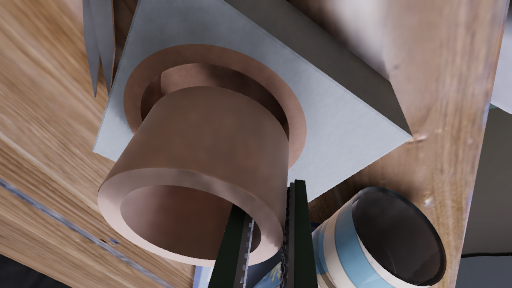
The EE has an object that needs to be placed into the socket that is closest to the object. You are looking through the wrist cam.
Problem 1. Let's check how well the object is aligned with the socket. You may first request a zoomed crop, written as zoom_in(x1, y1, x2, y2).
zoom_in(110, 10, 360, 260)
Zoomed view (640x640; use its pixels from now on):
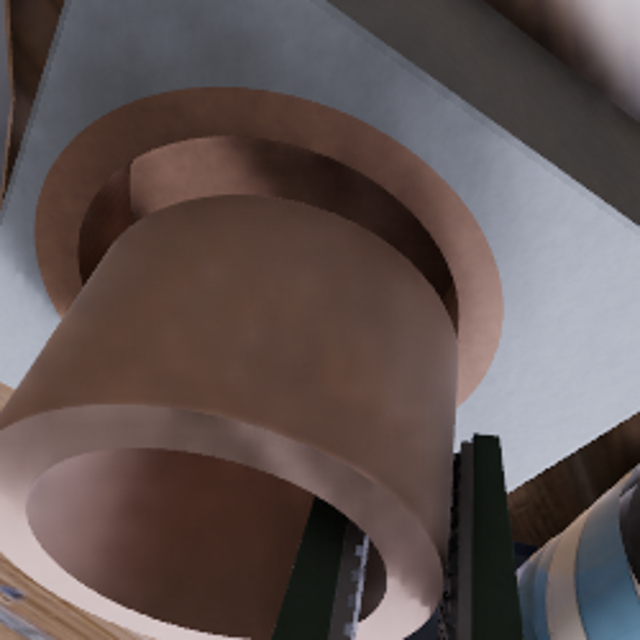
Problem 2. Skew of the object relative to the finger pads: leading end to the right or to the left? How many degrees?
1° right
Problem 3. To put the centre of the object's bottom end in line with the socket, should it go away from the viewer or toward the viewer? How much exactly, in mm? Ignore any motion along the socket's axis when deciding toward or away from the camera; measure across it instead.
6.4 mm toward
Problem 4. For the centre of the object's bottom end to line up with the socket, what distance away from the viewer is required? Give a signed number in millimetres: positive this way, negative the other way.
-6.4
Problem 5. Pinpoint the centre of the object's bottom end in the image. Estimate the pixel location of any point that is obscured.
[275, 350]
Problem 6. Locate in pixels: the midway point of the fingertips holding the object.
[412, 481]
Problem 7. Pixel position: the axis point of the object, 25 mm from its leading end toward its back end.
[246, 441]
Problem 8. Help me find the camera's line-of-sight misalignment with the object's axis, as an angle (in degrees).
47
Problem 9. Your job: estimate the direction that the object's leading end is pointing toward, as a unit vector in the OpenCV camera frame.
[0.13, -0.69, 0.71]
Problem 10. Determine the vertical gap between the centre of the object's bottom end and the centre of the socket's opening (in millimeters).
4.2
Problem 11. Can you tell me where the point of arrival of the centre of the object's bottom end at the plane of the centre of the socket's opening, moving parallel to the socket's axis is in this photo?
[279, 337]
